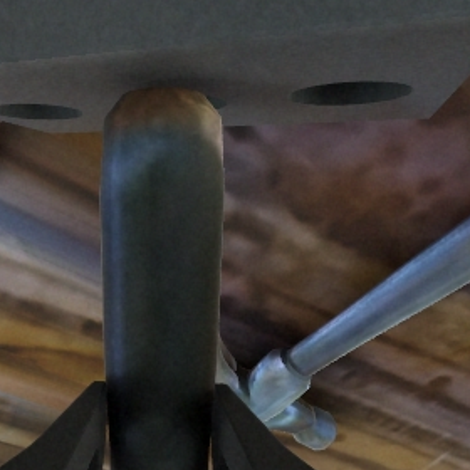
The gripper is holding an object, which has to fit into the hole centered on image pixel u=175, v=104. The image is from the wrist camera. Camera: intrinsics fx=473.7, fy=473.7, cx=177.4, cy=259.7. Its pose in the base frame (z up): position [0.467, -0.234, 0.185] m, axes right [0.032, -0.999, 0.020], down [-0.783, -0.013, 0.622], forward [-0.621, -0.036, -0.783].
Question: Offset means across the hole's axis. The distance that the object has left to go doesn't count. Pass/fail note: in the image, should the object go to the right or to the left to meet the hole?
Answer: To the right

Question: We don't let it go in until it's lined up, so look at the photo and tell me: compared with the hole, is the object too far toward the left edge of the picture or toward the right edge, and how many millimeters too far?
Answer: Toward the left edge, 3.0 mm

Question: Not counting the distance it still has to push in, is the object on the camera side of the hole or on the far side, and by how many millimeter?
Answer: On the camera side, 21.2 mm.

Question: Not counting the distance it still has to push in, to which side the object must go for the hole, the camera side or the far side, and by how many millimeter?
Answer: To the far side, 21.2 mm.

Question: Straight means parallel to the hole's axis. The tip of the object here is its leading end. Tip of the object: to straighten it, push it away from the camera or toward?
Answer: Toward

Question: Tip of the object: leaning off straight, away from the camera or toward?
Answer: Away

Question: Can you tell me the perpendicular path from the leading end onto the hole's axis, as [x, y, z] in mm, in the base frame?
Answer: [-11.2, -3.3, -18.0]

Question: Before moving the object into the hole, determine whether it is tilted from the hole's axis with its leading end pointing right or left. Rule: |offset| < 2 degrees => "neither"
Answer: neither

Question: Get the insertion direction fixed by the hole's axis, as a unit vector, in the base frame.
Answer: [0.85, 0.00, -0.53]

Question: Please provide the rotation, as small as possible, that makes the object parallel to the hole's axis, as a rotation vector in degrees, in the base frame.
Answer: [0, -2, 0]

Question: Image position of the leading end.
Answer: (162, 97)

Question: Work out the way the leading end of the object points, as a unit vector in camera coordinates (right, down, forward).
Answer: [0.01, -1.00, -0.08]

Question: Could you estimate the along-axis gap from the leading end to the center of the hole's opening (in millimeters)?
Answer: 2.9 mm

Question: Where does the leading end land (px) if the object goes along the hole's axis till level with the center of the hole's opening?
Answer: (162, 84)

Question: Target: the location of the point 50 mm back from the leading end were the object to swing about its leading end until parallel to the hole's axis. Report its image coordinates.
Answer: (159, 316)
